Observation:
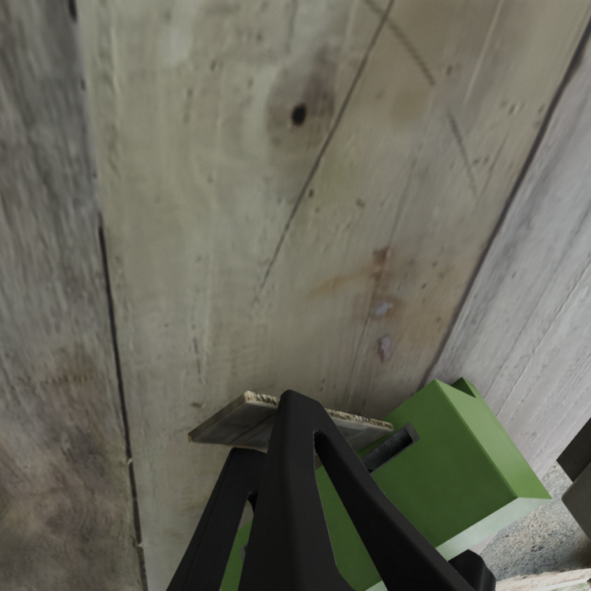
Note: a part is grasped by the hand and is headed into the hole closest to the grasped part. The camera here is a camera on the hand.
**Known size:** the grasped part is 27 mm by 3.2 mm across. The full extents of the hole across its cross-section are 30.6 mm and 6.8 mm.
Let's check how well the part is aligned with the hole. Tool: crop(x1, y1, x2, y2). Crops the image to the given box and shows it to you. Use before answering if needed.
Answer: crop(220, 300, 490, 570)
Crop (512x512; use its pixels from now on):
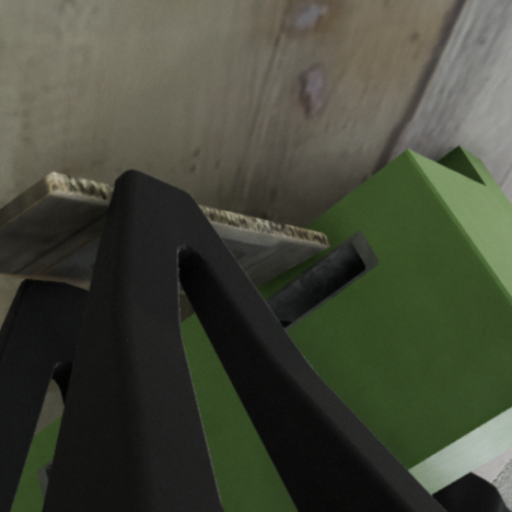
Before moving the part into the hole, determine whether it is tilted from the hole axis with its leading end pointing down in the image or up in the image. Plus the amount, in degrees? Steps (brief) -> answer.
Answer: Leading end at x=279, y=266
50 mm back along its center line: x=132, y=244
If it were straight, that would be at x=129, y=237
The difference has a component of 6.2 px down in the image
At about 5.84 px/mm, that's 6.2 / 5.84 = 1.1 mm
Its rear end leans asin(1.1 / 50) = 1° that way, so its leading end points up in the image
Answer: 1° up
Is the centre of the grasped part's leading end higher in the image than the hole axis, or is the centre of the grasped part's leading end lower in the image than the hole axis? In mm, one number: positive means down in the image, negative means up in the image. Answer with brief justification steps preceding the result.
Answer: Leading end at x=279, y=266, hole at x=305, y=293
Gap along the axis ≈ 4.3 mm
Pushed straight in, it lands at x=289, y=268
Its miss has a component of 21.2 px up in the image
Scale that way ≈ 4.73 px/mm
Offset = 21.2 / 4.73 = 4.5 mm
Answer: -4.5
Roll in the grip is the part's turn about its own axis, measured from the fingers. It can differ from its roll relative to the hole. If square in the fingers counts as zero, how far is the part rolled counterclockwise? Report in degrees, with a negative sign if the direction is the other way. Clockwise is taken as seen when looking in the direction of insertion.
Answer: -4
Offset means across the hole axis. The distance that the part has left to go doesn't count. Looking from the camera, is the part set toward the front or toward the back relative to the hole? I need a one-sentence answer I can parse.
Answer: It is set toward the back.
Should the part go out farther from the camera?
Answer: No
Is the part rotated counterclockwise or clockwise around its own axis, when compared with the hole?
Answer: clockwise
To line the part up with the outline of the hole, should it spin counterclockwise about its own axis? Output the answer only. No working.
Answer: yes
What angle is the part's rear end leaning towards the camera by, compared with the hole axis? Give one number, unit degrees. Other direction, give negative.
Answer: 1
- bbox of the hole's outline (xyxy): [249, 240, 367, 344]
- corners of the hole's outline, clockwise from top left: x=249, y=316, x=350, y=240, x=367, y=268, x=262, y=344
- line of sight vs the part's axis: 31°
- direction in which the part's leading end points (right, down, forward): [0.64, 0.32, 0.70]
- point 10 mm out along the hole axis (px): x=281, y=289
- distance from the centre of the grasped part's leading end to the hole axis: 6.5 mm
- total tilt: 2°
